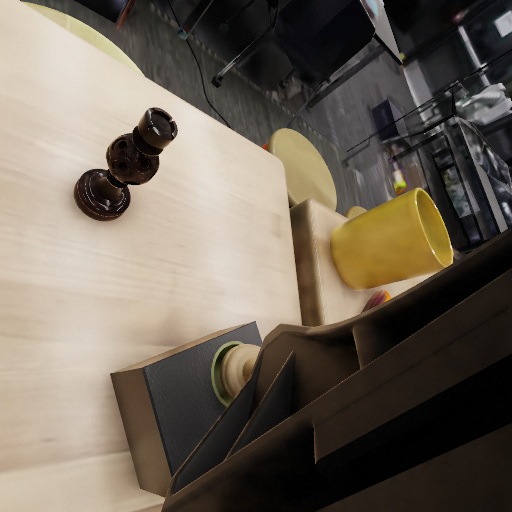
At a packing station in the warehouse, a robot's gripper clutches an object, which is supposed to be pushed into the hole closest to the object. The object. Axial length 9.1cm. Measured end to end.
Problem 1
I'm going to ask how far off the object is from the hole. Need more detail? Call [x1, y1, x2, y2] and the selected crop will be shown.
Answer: [180, 300, 310, 430]
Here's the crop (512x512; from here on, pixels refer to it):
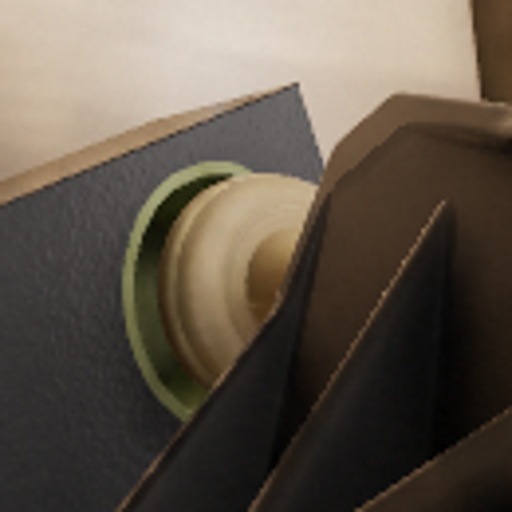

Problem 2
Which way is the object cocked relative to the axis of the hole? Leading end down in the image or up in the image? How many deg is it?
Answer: up, 1°

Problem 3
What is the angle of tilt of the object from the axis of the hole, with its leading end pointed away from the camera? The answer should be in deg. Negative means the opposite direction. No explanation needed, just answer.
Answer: 16

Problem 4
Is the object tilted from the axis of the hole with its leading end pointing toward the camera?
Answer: no

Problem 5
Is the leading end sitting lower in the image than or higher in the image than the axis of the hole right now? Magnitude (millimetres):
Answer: higher, 0.1 mm
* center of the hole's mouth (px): (225, 292)
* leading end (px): (254, 288)
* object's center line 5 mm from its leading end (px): (269, 287)
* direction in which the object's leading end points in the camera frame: [-0.46, 0.32, 0.83]
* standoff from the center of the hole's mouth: 4.4 mm
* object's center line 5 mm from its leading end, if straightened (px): (278, 285)
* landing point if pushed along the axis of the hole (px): (233, 290)
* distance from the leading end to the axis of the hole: 1.6 mm
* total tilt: 16°
